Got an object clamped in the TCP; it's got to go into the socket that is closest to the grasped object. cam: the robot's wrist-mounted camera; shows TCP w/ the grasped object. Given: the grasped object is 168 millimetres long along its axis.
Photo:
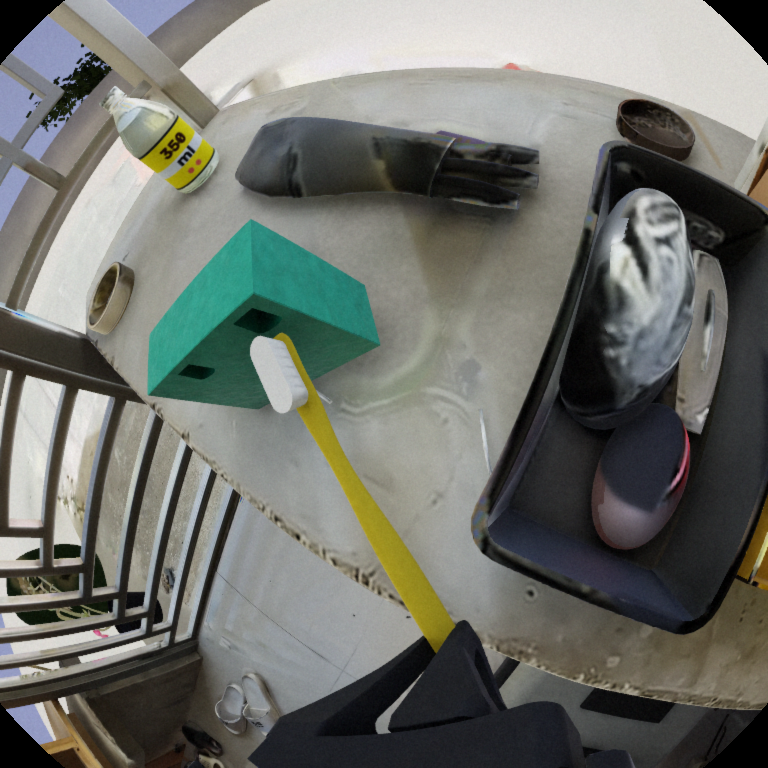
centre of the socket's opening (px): [258, 321]
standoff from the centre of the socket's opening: 7.6 mm
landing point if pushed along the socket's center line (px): [265, 320]
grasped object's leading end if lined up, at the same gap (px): [260, 338]
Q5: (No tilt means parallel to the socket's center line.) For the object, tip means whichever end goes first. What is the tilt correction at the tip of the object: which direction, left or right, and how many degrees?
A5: Right, 16°
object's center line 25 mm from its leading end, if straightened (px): [274, 400]
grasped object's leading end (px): [267, 337]
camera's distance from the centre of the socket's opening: 13.6 cm
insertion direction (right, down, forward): [-0.24, -0.92, 0.31]
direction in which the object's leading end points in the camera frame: [-0.48, -0.86, 0.17]
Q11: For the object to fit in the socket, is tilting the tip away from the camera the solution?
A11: Yes
